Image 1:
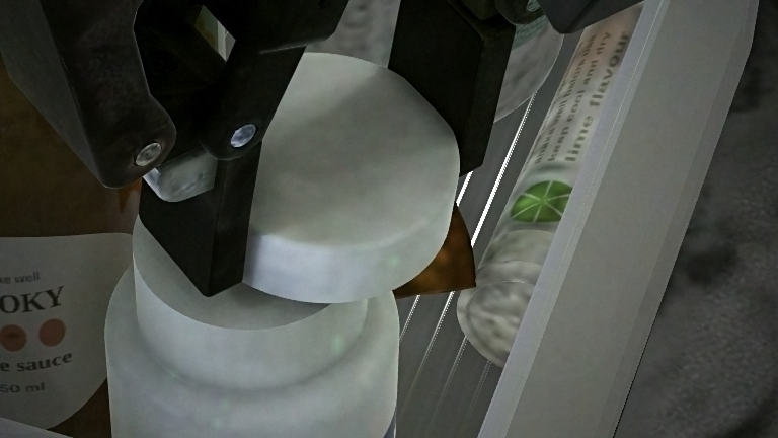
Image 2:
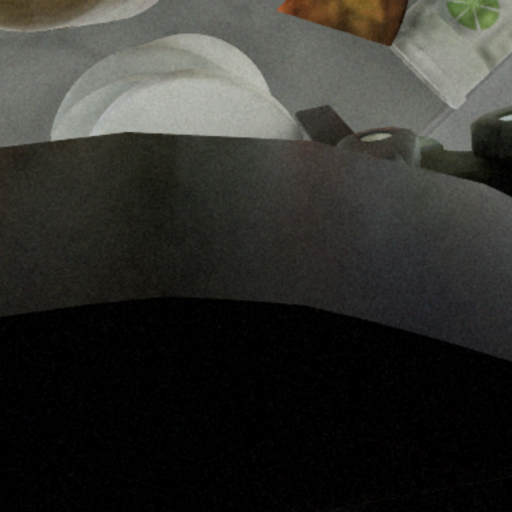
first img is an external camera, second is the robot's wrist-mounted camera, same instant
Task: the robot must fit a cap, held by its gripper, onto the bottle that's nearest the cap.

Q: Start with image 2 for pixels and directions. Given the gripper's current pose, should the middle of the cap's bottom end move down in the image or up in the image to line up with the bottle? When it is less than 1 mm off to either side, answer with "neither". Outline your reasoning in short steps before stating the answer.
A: Leading end at (196, 184), bottle at (139, 178)
Gap along the axis ≈ 3.8 mm
Pushed straight on, it lands at (198, 180)
Its miss has a component of 0.8 px down in the image
Scale that way ≈ 4.73 px/mm
Offset = 0.8 / 4.73 = 0.2 mm
Answer: neither
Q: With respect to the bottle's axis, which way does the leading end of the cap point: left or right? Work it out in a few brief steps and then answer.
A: Leading end at (196, 184)
10 mm back along its center line: (195, 196)
If it were straight, that would be at (190, 195)
The difference has a component of 5.3 px right
At about 5.22 px/mm, that's 5.3 / 5.22 = 1.0 mm
Its back end leans asin(1.0 / 10) = 6° that way, so its leading end points left
Answer: Left
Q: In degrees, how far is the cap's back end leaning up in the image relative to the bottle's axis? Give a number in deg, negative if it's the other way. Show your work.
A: Leading end at (196, 184)
10 mm back along its center line: (195, 196)
If it were straight, that would be at (190, 195)
The difference has a component of 1.1 px down in the image
At about 5.13 px/mm, that's 1.1 / 5.13 = 0.2 mm
Its back end leans asin(0.2 / 10) = 1° that way, so its leading end points up in the image
Answer: -1
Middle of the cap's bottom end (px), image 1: (315, 200)
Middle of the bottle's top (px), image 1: (250, 237)
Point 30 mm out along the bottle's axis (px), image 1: (247, 119)
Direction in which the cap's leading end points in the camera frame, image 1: [-0.12, 0.67, 0.74]
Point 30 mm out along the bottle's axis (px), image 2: (108, 214)
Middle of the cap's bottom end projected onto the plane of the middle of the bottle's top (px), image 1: (315, 215)
